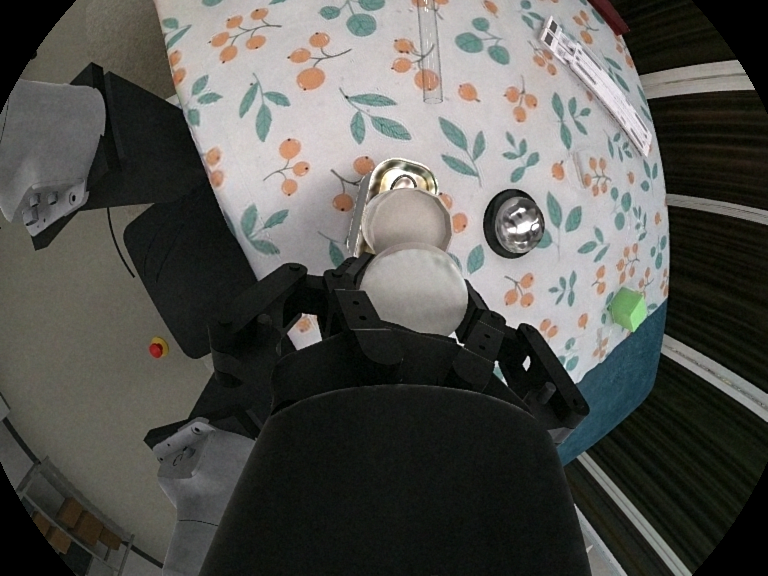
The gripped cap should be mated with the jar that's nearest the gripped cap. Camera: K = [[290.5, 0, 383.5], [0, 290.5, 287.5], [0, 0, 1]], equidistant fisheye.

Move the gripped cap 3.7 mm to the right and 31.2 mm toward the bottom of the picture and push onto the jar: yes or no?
No. That move goes the wrong way. Swing the gripped cap's rear end 14° to the right and 5° toward the top of the picture, pivoting on its leading end. Shift the gripped cap 3.7 mm to the right and 31.2 mm toward the top of the picture. Then push it straight on.

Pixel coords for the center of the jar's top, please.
(413, 230)

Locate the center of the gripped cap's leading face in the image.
(412, 292)

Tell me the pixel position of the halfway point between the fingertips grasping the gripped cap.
(411, 280)

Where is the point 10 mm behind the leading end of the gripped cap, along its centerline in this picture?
(413, 300)

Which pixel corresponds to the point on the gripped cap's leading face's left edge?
(361, 290)

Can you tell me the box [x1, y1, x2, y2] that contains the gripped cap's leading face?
[361, 242, 464, 337]

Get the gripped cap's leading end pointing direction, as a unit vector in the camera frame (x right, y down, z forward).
[0.07, -0.38, 0.92]

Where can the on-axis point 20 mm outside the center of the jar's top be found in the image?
(424, 235)

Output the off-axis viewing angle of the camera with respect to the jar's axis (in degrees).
17

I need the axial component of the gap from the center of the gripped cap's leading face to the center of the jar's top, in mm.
14.2

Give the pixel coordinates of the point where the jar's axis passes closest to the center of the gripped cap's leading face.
(421, 233)

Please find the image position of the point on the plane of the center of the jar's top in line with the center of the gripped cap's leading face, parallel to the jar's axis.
(406, 285)
